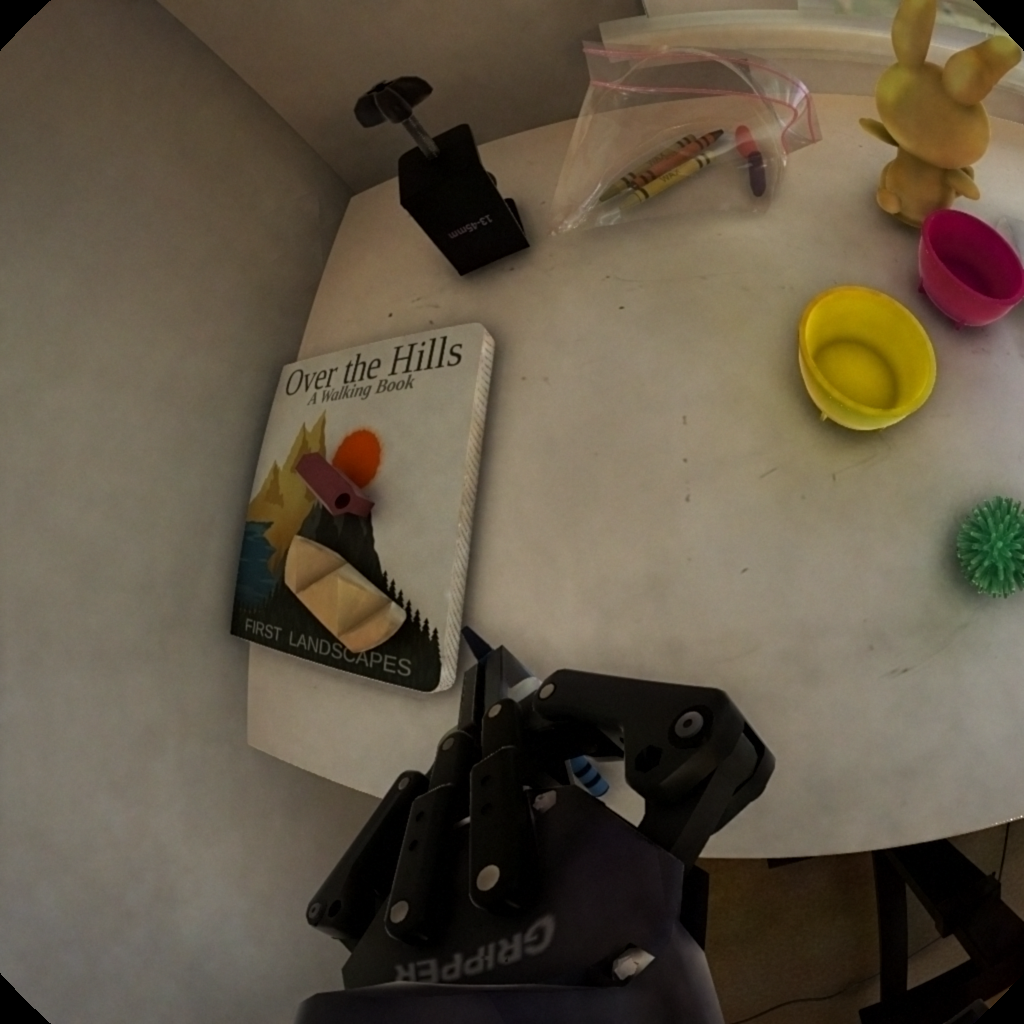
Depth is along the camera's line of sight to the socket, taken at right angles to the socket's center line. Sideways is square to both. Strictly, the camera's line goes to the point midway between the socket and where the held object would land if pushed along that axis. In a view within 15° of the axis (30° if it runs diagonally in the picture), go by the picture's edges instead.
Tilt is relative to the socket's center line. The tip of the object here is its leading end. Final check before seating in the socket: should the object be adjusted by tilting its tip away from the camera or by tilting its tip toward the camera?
It should be adjusted by tilting its tip 22° away from the camera.

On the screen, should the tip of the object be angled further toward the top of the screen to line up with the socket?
No

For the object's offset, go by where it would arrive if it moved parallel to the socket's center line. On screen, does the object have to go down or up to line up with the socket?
Up

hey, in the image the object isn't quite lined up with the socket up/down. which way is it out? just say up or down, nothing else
down

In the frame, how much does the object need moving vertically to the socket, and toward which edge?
2.0 mm, toward the top edge
